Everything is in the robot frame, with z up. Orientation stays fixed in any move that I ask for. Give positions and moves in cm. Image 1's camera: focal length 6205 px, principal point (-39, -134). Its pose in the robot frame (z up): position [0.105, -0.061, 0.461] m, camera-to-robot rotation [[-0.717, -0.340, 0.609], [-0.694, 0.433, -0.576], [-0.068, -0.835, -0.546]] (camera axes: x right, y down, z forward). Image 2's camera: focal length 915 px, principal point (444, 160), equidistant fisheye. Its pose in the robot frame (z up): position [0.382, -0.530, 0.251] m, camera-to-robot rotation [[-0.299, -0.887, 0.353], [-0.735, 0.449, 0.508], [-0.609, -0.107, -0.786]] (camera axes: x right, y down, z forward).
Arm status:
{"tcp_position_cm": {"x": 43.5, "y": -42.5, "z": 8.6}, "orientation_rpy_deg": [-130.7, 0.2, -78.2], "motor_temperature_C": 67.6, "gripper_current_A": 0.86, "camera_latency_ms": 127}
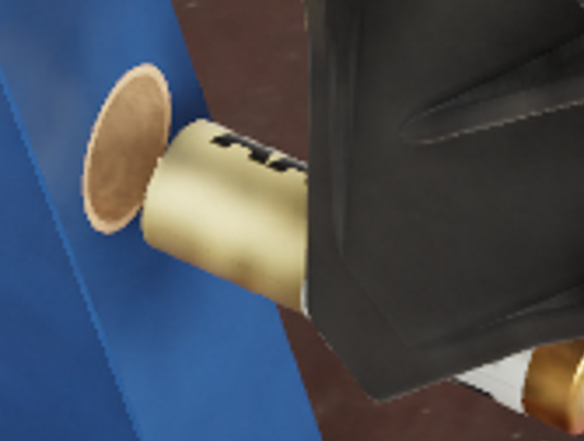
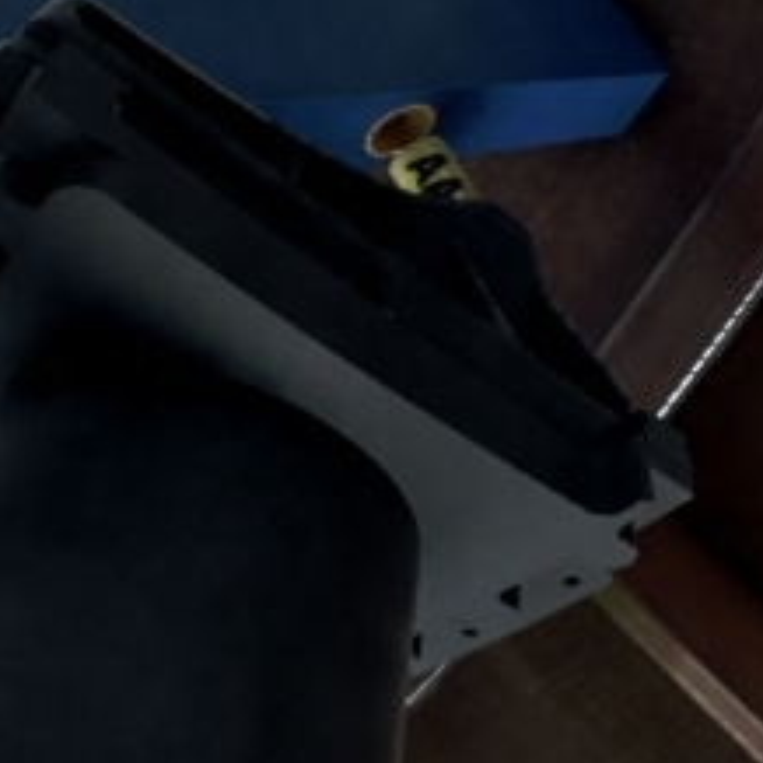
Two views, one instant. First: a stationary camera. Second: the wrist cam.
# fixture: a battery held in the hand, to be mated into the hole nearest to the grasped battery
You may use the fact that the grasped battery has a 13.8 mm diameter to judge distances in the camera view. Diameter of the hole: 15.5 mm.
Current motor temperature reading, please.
67.6 C
